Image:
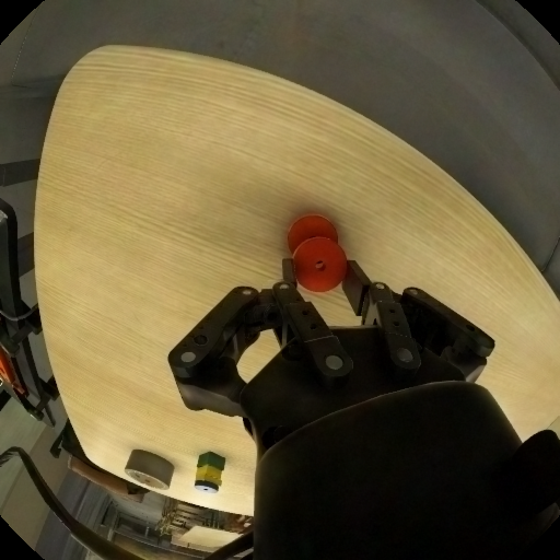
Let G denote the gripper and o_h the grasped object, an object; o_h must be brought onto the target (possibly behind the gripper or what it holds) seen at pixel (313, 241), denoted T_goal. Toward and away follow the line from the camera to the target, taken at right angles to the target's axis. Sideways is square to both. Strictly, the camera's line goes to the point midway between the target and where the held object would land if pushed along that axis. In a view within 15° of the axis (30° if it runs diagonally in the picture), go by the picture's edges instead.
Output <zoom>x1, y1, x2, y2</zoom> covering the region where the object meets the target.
<zoom>230, 190, 360, 320</zoom>
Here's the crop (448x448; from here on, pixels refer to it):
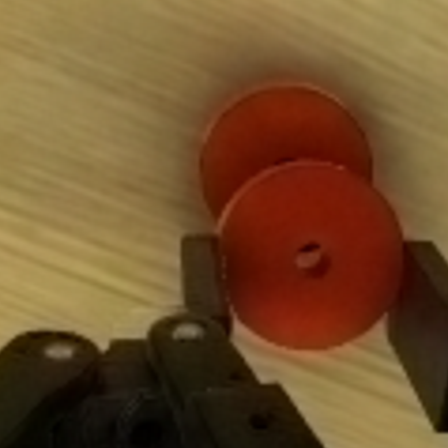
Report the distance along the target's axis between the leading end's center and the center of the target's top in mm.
Hard to tell at this size: about 0 to 18 mm. A closer look would help.
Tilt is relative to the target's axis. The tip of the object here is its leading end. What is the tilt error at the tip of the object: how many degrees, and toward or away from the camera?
8° away from the camera
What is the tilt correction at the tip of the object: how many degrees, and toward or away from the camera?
8° toward the camera
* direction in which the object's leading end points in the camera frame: [-0.02, -0.25, 0.97]
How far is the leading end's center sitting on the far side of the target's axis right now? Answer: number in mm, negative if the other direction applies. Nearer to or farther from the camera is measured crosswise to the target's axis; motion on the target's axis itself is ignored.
13.0
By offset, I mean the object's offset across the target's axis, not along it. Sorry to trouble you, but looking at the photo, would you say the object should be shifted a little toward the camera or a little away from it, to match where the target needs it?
toward
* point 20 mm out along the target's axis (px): (299, 204)
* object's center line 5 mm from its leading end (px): (309, 255)
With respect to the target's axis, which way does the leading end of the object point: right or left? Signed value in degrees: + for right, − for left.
-6
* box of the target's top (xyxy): [199, 86, 374, 258]
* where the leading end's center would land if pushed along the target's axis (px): (298, 233)
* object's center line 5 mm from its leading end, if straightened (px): (308, 259)
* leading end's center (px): (305, 250)
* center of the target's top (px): (287, 174)
